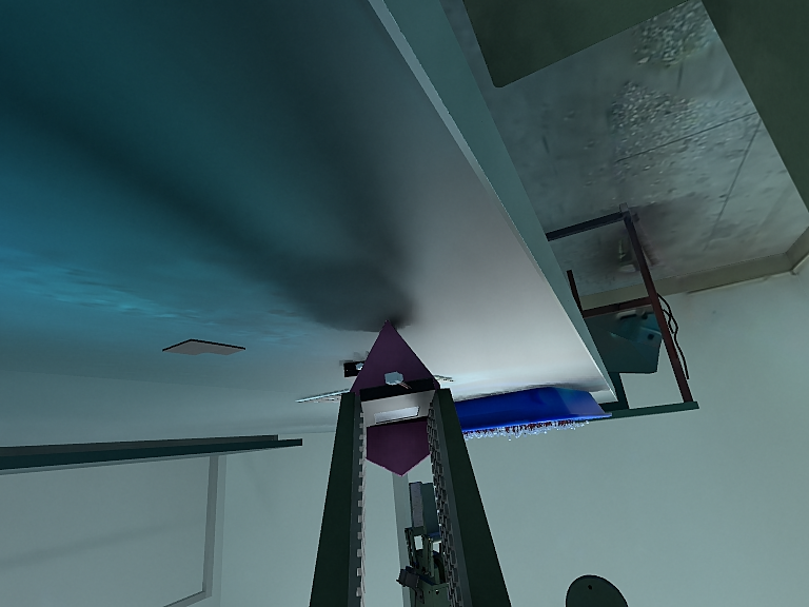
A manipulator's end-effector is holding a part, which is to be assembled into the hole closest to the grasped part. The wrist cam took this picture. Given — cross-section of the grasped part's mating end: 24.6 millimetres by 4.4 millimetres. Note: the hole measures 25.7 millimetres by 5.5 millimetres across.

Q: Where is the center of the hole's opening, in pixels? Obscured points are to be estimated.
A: (396, 417)

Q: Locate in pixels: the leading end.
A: (395, 415)

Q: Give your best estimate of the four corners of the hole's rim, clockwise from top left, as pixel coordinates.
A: (364, 413), (426, 406), (428, 420), (365, 427)

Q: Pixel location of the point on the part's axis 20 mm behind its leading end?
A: (396, 399)

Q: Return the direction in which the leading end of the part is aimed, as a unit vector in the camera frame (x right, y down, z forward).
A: [-0.04, 0.52, 0.85]

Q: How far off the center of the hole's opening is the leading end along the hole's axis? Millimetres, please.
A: Hard to tell from nearly end-on: about 4 to 21 mm. A look from the side would help.

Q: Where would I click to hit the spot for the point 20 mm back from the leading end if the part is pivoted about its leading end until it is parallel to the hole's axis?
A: (390, 412)

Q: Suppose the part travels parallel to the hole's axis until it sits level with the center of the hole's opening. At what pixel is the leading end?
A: (396, 416)

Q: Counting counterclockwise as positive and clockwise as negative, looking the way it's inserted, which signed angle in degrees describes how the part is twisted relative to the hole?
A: 5°

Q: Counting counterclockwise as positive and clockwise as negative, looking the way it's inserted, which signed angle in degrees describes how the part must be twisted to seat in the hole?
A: -5°

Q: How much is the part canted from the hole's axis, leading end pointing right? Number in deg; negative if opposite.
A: -6

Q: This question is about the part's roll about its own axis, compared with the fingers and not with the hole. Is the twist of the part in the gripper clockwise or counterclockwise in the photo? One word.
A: counterclockwise

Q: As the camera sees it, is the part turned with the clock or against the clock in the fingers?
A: against

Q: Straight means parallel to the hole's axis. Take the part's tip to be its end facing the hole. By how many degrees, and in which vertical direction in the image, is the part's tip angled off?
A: 12° down

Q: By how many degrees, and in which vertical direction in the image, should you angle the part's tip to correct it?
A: 12° up

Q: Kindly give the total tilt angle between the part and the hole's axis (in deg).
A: 14
